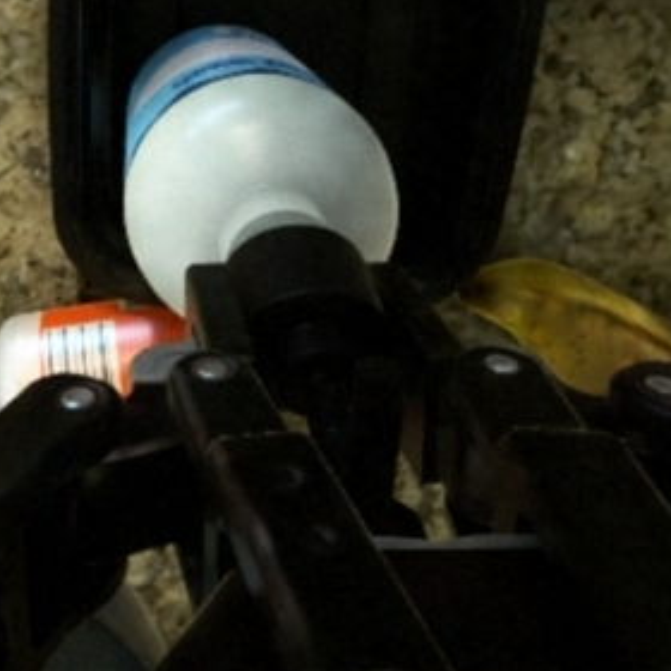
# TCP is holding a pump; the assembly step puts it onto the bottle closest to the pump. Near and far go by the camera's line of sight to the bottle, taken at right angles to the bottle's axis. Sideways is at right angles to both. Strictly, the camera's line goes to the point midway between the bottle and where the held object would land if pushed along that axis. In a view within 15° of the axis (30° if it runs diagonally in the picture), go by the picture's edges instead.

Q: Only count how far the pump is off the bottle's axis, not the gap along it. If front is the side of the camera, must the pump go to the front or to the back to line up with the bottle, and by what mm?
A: To the back, 3.9 mm.
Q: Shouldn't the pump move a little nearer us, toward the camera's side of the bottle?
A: No
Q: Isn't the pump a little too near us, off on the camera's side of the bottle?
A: Yes
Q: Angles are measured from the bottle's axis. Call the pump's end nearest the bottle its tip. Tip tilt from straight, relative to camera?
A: 16.2° toward the camera.
